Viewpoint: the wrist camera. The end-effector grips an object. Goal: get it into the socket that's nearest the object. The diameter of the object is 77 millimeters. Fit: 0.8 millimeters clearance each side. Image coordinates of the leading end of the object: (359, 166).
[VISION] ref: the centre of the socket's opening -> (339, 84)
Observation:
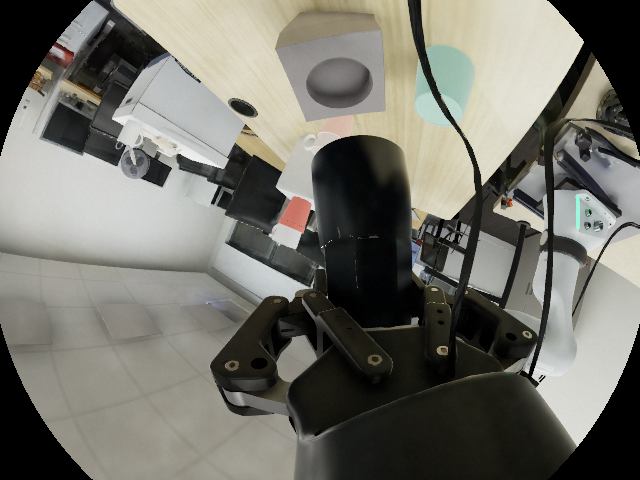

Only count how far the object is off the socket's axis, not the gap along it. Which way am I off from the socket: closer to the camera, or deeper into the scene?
Closer to the camera.
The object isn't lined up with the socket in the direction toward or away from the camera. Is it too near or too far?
Too near
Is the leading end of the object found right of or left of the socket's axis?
right
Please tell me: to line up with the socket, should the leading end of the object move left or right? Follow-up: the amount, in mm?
left, 8 mm
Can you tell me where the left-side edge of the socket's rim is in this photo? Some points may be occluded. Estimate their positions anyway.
(307, 90)
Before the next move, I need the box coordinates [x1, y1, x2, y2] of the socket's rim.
[306, 57, 372, 108]
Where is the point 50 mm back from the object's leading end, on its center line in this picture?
(364, 224)
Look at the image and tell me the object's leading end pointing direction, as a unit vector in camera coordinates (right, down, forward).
[-0.01, -0.96, 0.28]
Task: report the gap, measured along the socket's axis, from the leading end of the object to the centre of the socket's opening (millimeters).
131 mm
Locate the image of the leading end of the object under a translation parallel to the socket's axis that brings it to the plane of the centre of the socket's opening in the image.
(345, 76)
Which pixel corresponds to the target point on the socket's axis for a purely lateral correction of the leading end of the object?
(350, 174)
